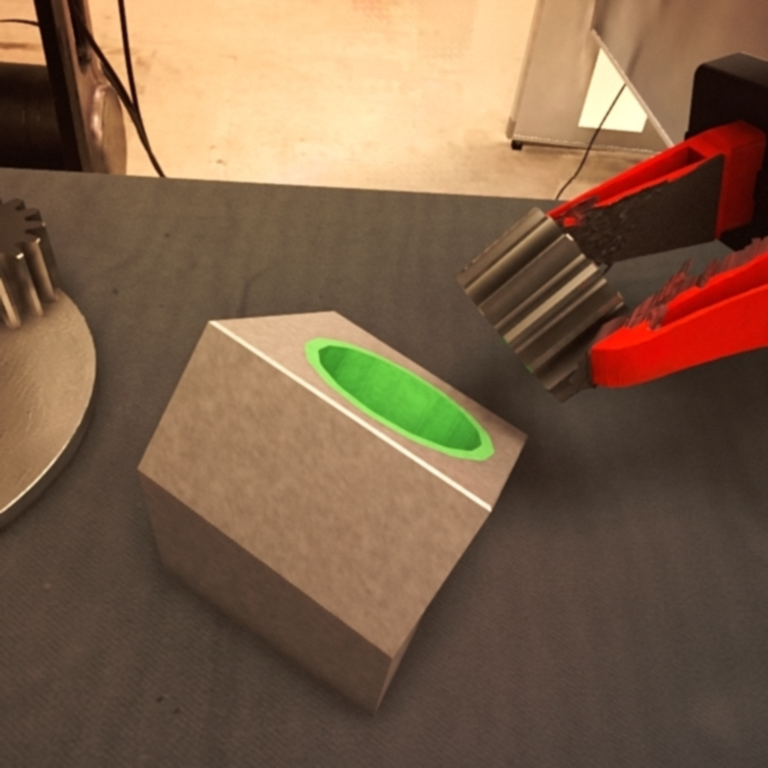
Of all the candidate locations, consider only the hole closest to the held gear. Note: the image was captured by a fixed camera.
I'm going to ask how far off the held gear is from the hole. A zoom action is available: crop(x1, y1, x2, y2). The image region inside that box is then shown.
crop(280, 130, 690, 540)
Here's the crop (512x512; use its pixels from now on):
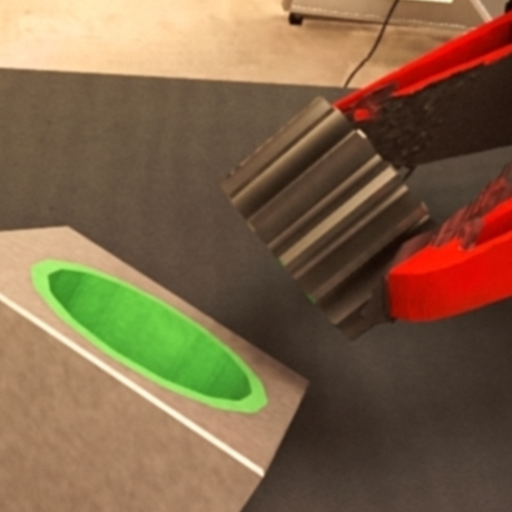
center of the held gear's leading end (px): [285, 261]
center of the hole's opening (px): [151, 331]
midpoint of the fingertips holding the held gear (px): [313, 229]
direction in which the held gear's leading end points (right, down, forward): [-0.74, 0.63, 0.23]
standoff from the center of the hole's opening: 21.6 mm
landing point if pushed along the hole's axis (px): [231, 348]
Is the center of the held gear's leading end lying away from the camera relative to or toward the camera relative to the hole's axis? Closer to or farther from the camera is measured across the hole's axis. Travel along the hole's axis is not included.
away
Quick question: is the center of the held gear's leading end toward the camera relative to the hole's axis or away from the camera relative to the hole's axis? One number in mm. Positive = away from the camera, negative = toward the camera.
20.7
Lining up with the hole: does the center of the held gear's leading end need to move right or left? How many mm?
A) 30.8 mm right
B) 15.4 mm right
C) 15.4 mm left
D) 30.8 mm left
C
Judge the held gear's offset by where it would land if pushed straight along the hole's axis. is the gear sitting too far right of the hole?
yes
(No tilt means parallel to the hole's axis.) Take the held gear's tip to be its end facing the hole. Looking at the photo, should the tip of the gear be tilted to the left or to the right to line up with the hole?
To the right.
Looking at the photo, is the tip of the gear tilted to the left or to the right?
To the left.
